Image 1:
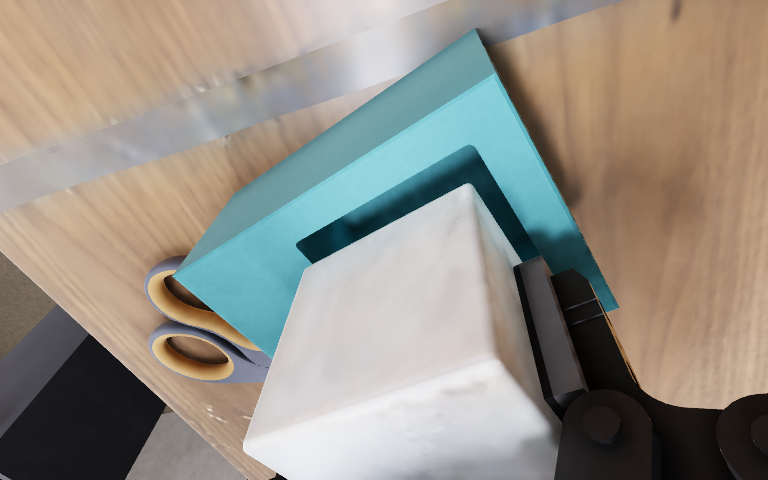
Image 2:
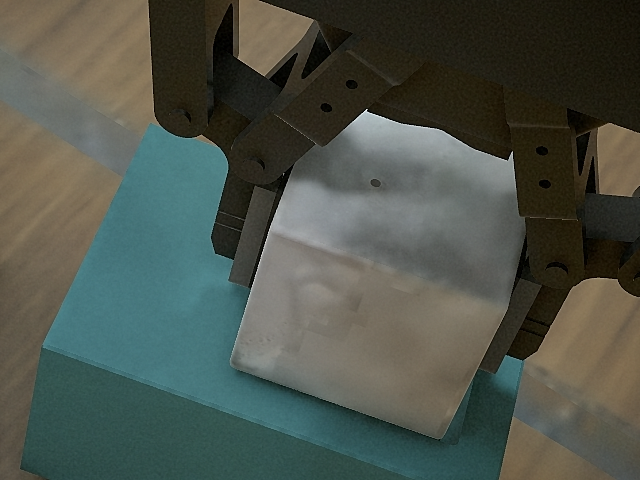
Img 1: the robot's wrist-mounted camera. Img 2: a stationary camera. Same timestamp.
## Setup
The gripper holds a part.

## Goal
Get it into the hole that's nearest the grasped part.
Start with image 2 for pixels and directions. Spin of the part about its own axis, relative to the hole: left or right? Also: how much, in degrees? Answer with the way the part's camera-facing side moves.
0 deg
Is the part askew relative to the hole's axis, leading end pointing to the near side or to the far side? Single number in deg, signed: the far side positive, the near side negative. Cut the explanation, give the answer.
1
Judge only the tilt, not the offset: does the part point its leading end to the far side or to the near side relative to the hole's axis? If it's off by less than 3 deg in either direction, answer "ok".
ok
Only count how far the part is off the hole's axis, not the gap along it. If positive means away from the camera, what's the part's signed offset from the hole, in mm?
-4.6 mm
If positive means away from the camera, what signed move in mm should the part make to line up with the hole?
+4.6 mm
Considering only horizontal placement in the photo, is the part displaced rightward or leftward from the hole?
It's displaced leftward.
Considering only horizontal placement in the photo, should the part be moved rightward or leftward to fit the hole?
It should be moved rightward.
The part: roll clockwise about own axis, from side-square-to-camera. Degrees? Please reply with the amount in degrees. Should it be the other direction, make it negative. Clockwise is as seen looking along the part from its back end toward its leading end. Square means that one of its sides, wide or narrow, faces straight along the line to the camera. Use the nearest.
-3
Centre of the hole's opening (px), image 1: [430, 270]
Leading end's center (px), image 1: [431, 291]
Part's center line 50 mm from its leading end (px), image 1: [433, 466]
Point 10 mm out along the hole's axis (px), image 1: [431, 294]
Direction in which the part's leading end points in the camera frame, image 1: [0.08, -0.60, 0.79]
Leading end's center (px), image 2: [360, 321]
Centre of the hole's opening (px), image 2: [371, 319]
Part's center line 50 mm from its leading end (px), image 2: [412, 191]
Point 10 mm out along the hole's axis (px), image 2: [381, 295]
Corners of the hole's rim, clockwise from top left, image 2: [292, 203], [498, 276], [457, 447], [230, 366]
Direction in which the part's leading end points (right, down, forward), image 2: [-0.21, 0.62, 0.75]
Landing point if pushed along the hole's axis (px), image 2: [357, 329]
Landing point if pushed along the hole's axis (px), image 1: [431, 283]
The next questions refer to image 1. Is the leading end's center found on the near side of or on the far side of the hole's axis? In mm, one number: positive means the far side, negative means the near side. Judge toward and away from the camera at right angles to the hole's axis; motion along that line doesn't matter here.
5.1
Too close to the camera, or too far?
Too far.
